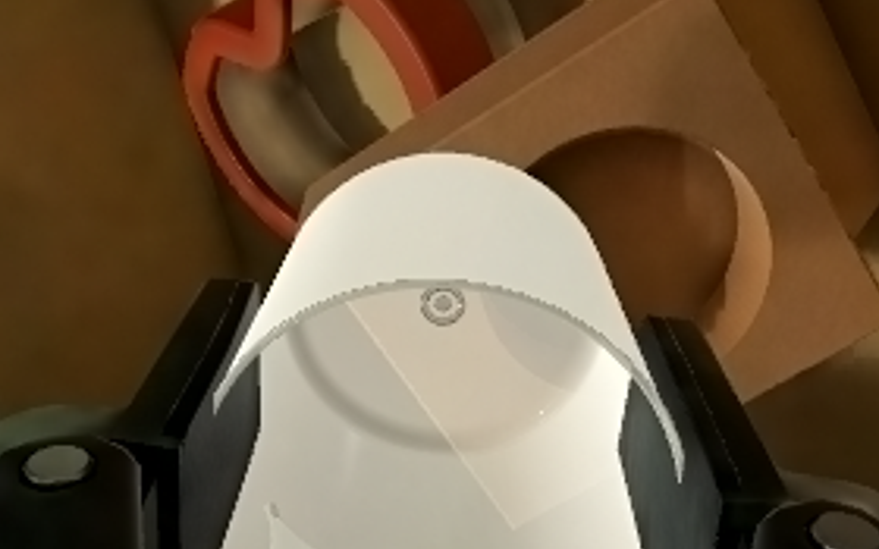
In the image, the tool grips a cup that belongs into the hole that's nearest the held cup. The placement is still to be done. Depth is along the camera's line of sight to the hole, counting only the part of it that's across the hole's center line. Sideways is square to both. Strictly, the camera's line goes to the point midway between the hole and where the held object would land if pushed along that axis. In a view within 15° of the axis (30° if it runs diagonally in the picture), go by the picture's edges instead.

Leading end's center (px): (442, 302)
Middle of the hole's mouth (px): (624, 268)
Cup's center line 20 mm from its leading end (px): (440, 369)
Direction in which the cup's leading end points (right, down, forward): [0.07, -0.31, 0.95]
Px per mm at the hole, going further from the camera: 5.7
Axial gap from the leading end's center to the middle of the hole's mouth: 24 mm
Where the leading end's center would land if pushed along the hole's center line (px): (436, 243)
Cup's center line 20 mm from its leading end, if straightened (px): (450, 369)
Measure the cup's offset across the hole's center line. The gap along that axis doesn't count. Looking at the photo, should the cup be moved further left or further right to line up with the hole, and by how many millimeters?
Further right, 27 mm
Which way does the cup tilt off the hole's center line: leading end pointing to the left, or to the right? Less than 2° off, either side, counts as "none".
Right
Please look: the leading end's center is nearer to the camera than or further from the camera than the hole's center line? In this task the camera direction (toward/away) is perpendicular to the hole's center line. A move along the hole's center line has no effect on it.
Nearer
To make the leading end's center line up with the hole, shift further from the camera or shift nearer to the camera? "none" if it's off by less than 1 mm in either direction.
Further
